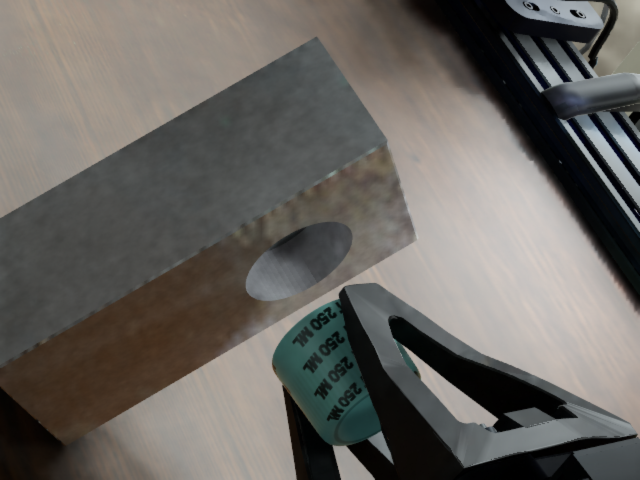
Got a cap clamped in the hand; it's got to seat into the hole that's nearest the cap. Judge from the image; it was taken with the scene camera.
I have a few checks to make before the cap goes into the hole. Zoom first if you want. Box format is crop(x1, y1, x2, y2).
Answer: crop(110, 170, 410, 470)
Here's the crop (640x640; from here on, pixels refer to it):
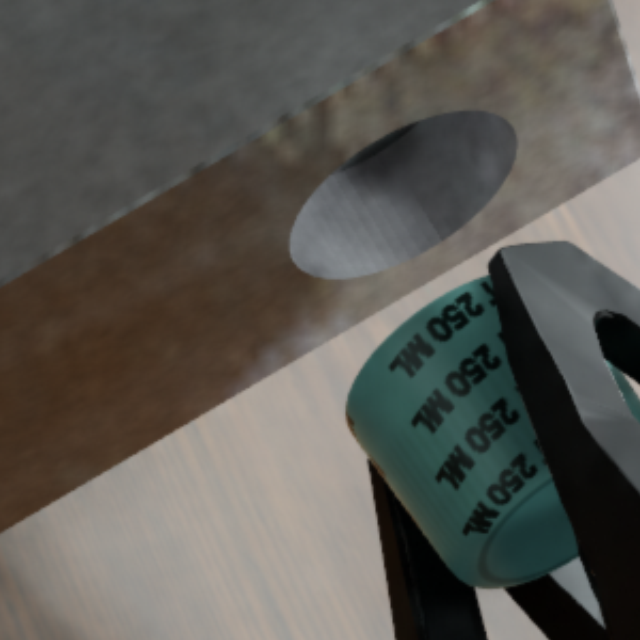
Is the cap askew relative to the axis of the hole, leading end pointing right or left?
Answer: Left
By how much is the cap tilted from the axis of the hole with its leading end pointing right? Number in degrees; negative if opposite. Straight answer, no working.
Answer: -4
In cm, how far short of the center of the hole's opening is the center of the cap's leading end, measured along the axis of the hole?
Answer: 2.21 cm
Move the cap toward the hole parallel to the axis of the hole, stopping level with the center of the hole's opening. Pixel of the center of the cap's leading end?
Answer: [373, 220]
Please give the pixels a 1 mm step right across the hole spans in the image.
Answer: 7.5
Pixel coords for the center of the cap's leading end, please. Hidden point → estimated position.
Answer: [450, 349]
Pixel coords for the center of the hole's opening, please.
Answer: [404, 196]
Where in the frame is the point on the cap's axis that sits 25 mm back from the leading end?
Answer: [553, 496]
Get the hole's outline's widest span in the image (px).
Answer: 257 px
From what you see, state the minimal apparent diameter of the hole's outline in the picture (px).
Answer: 120 px
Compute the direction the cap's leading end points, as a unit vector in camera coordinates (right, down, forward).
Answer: [-0.52, -0.71, 0.48]
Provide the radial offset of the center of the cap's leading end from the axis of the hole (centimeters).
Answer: 0.54 cm
